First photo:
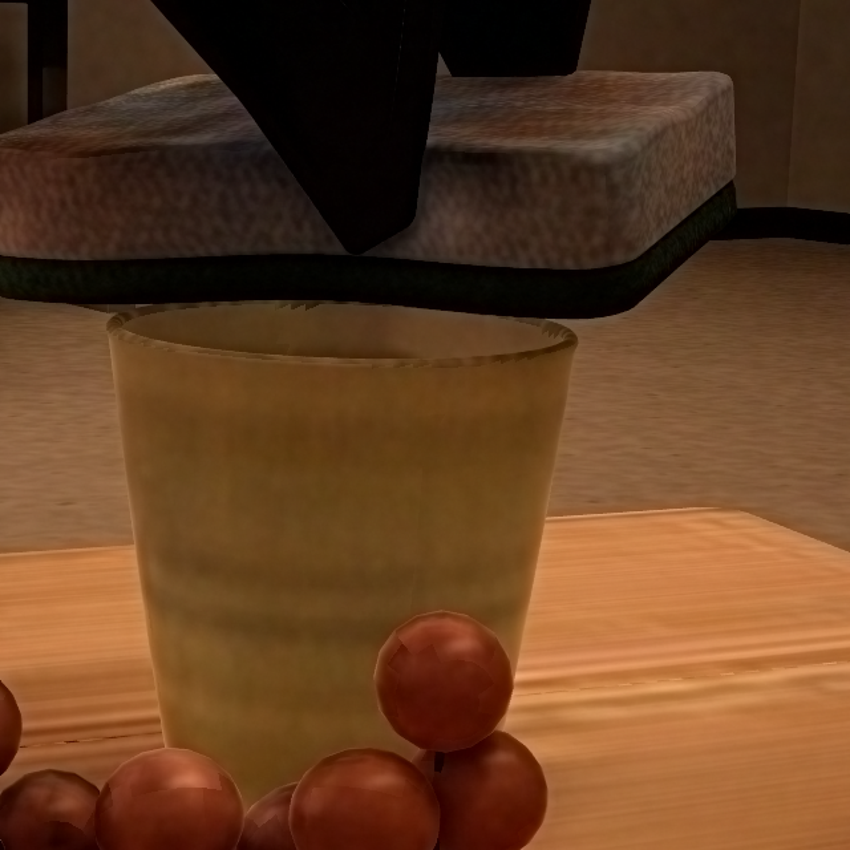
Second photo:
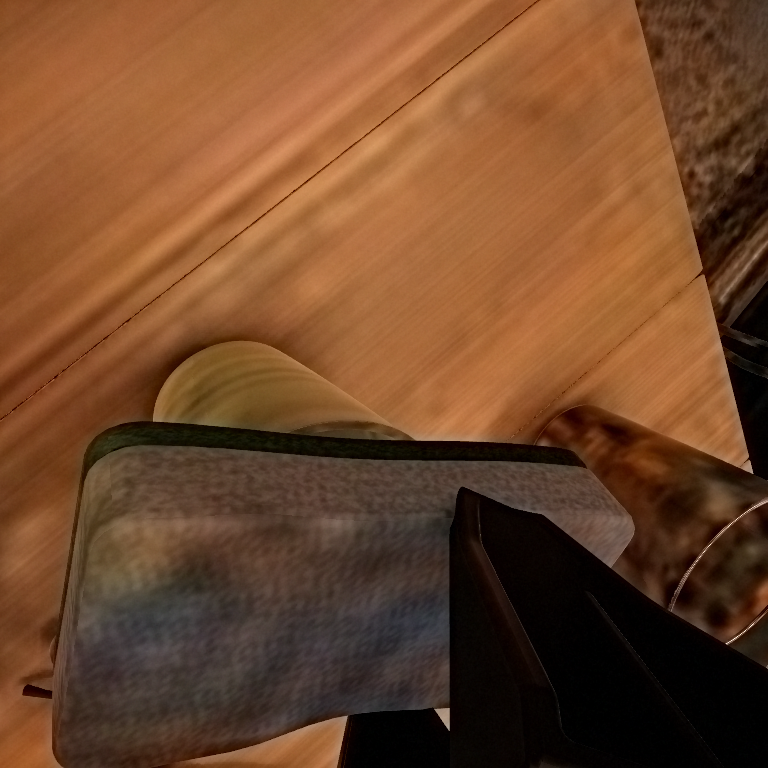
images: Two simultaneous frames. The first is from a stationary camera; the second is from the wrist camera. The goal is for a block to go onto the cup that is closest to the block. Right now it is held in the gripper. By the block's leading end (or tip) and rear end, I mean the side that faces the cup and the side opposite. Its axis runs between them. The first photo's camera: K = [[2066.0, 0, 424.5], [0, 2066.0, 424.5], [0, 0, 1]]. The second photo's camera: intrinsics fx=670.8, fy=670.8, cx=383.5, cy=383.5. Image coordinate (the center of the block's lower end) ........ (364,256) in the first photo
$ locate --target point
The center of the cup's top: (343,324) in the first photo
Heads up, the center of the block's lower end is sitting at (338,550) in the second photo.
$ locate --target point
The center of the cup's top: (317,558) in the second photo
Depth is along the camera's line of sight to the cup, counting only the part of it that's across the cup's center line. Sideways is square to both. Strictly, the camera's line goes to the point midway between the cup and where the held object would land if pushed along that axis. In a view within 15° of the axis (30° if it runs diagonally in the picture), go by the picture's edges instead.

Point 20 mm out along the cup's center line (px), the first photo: (346,202)
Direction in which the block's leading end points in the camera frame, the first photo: [0.08, 0.95, 0.31]
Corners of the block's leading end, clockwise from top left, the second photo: (92,413), (588,442), (476,627), (51,673)
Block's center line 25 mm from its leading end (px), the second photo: (374,641)
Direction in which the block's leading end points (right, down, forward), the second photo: [-0.35, -0.56, 0.75]
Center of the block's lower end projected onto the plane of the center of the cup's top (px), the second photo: (321,524)
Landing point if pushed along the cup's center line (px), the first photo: (362,317)
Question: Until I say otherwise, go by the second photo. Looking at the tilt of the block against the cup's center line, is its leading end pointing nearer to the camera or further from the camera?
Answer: Nearer
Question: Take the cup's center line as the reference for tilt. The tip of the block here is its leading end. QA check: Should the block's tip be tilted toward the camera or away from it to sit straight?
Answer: The tip should be tilted 6° away from the camera.
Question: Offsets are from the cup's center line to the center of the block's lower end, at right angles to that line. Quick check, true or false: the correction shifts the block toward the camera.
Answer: False
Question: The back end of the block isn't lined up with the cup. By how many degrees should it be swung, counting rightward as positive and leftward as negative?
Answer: +8°
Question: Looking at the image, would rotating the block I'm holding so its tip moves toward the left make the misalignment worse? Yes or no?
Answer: No
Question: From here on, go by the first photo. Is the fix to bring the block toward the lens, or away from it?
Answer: Toward the lens, 9.7 mm.
